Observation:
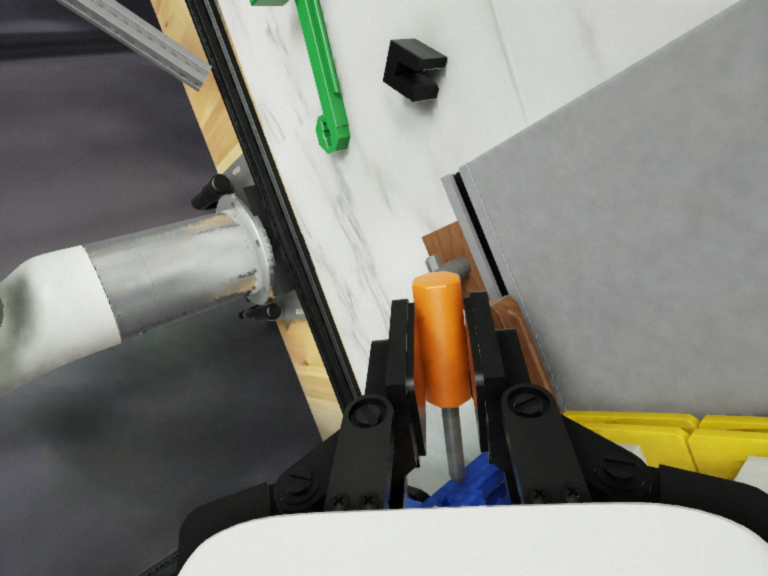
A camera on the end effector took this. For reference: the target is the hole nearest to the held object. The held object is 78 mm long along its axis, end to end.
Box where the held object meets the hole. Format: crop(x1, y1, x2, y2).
crop(410, 410, 540, 540)
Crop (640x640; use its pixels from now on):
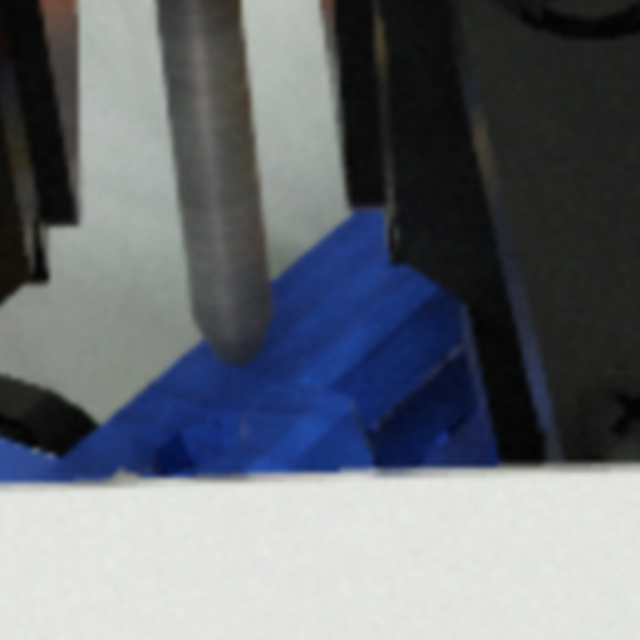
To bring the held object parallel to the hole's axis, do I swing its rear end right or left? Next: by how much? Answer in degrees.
13° left
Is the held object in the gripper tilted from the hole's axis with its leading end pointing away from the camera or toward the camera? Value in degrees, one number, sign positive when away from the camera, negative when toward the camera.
16
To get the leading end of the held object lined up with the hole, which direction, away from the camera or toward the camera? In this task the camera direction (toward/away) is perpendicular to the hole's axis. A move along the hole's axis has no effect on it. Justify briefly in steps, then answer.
Leading end at (236, 354), hole at (189, 436)
Gap along the axis ≈ 2.9 mm
Pushed straight in, it lands at (251, 390)
Its miss has a component of 18.1 px away from the camera
Scale that way ≈ 6.9 px/mm
Offset = 18.1 / 6.9 = 2.6 mm
Answer: toward
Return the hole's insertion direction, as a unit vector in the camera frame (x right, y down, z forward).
[0.38, 0.92, 0.04]
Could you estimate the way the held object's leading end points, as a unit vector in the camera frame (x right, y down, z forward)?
[0.14, 0.94, 0.30]
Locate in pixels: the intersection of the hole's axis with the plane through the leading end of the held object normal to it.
(174, 400)
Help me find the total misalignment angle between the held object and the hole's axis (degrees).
20
